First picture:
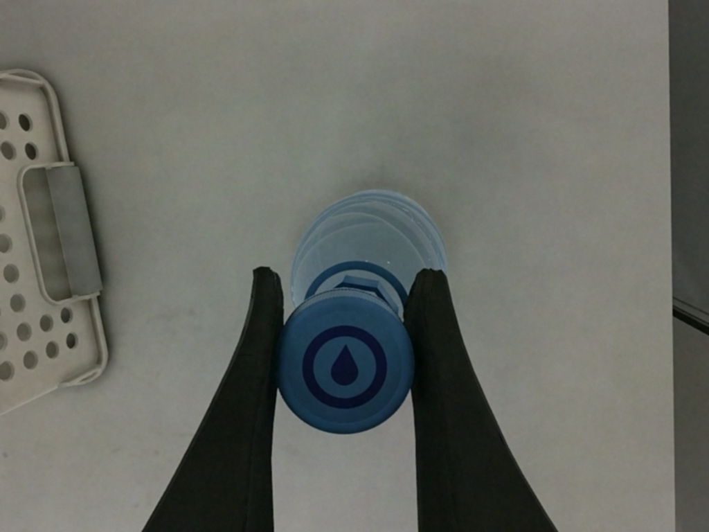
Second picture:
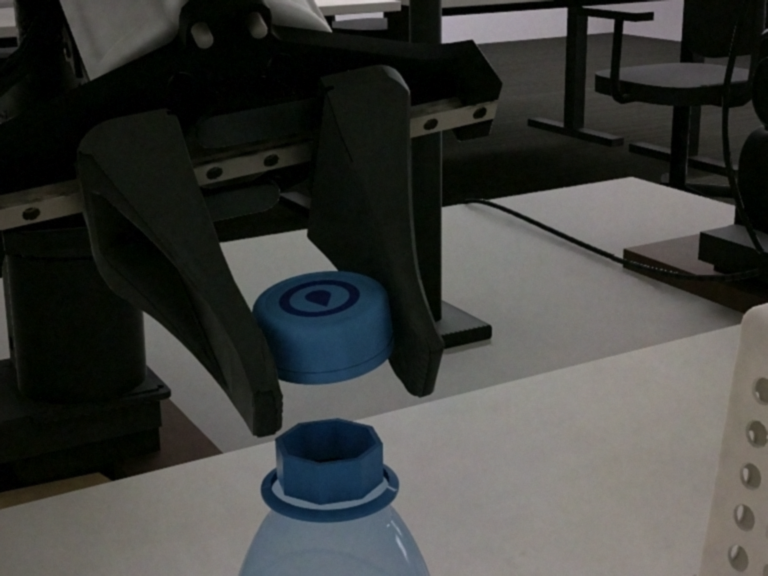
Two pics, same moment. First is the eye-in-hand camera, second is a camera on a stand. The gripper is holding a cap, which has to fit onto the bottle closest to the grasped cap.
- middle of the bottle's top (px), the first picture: (352, 325)
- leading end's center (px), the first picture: (343, 352)
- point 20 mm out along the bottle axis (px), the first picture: (345, 348)
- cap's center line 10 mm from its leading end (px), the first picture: (344, 363)
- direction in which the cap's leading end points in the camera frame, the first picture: [-0.03, -0.08, 1.00]
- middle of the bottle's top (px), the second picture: (329, 441)
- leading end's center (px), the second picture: (325, 350)
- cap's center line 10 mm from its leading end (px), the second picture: (321, 311)
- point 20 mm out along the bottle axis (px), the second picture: (326, 361)
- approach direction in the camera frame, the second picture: [0.02, 0.95, 0.31]
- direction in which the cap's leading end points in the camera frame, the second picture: [0.09, 0.90, 0.44]
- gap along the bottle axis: 23 mm
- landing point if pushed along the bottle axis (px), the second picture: (328, 440)
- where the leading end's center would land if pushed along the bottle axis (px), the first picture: (352, 326)
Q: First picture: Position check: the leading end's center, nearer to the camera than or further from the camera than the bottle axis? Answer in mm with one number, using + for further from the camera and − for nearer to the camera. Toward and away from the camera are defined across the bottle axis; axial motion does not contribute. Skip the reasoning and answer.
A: 0
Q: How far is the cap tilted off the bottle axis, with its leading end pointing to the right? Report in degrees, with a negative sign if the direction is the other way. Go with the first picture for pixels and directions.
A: -4.8
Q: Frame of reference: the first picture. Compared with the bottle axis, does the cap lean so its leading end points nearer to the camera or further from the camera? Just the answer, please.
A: further
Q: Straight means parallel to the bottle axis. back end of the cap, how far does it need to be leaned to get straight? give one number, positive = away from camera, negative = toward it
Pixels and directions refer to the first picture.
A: +7.2°
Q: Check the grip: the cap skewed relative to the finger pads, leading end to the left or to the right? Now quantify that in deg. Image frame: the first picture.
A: right, 0.5°
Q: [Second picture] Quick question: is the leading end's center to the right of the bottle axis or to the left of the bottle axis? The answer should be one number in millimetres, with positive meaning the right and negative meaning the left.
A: 0
